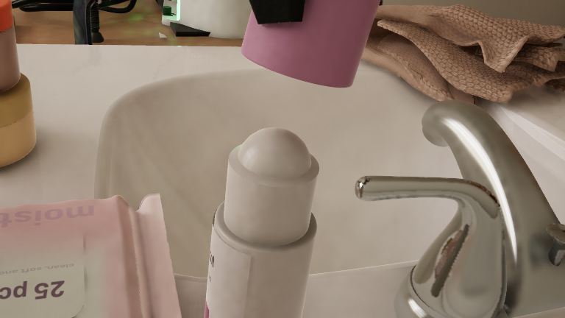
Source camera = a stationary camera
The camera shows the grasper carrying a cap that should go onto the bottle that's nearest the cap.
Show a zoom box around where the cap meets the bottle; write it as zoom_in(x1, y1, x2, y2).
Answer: zoom_in(200, 0, 390, 190)
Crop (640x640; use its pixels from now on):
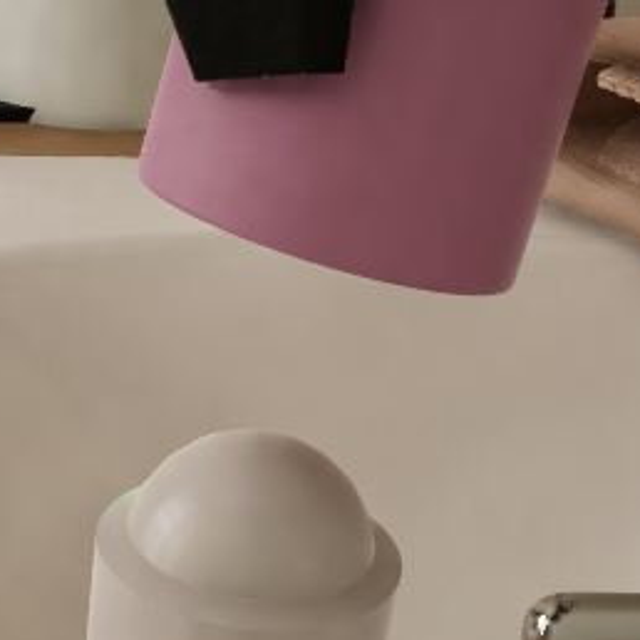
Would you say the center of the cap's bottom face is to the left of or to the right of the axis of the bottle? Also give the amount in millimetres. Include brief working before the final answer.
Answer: Lower end at (325, 227), bottle at (264, 444)
Gap along the axis ≈ 19.8 mm
Pushed straight on, it lands at (298, 415)
Its miss has a component of 29.7 px right
Scale that way ≈ 10.27 px/mm
Offset = 29.7 / 10.27 = 2.9 mm
Answer: 2.9 mm right
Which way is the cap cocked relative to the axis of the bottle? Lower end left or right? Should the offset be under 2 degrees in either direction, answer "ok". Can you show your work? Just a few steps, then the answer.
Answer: Lower end at (325, 227)
20 mm back along its center line: (390, 14)
If it were straight, that would be at (356, 12)
The difference has a component of 34.3 px right
At about 11.23 px/mm, that's 34.3 / 11.23 = 3.1 mm
Its back end leans asin(3.1 / 20) = 9° that way, so its lower end points left
Answer: left
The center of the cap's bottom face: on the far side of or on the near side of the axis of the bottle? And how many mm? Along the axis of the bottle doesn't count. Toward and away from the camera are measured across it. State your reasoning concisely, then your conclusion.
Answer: Lower end at (325, 227), bottle at (264, 444)
Gap along the axis ≈ 19.8 mm
Pushed straight on, it lands at (298, 415)
Its miss has a component of 33.4 px to the far side
Scale that way ≈ 4.53 px/mm
Offset = 33.4 / 4.53 = 7.4 mm
Answer: 7.4 mm to the far side
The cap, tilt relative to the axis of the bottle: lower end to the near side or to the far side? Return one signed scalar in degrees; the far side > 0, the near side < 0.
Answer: -9
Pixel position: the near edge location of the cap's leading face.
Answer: (326, 268)
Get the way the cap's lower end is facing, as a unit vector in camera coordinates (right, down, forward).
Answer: [-0.28, 0.90, 0.34]
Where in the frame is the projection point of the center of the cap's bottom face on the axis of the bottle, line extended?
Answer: (290, 250)
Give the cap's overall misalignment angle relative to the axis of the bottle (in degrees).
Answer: 13
